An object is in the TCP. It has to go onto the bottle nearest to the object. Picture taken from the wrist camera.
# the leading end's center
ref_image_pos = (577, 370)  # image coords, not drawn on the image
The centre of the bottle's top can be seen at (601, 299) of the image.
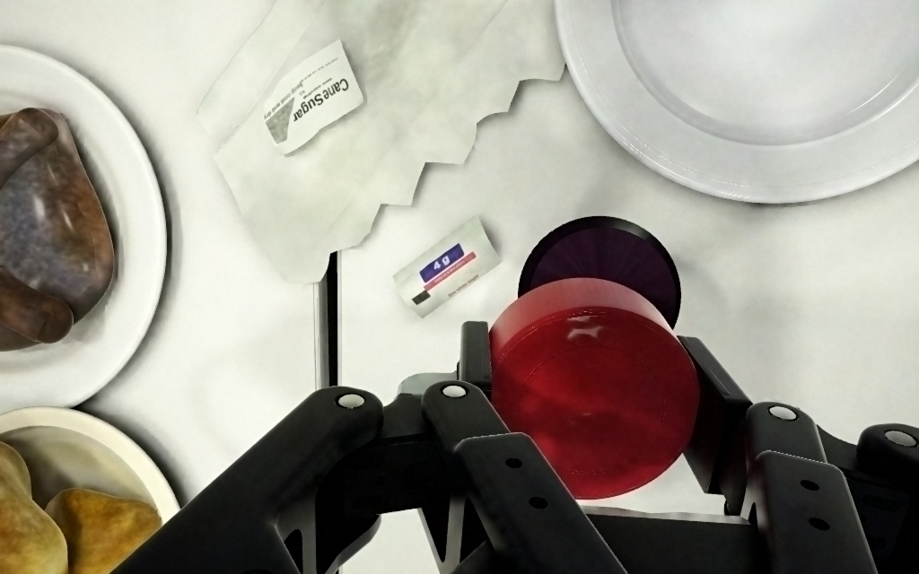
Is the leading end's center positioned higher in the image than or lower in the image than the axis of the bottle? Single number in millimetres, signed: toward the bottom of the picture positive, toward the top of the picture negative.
15.6

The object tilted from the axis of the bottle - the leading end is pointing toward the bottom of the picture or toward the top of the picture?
Up

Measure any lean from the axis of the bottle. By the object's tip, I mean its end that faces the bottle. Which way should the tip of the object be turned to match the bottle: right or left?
Right

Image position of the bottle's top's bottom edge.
(600, 371)

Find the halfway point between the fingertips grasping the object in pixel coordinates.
(573, 358)

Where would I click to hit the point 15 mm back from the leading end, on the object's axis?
(586, 399)

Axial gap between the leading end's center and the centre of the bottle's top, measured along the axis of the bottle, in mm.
Unclear from nearly end-on: about 16 to 36 mm. A side view would settle it.

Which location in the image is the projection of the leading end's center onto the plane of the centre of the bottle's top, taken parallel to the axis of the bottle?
(572, 352)

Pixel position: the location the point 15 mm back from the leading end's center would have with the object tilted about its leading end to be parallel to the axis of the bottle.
(581, 382)

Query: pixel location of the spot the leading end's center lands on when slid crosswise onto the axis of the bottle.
(611, 308)
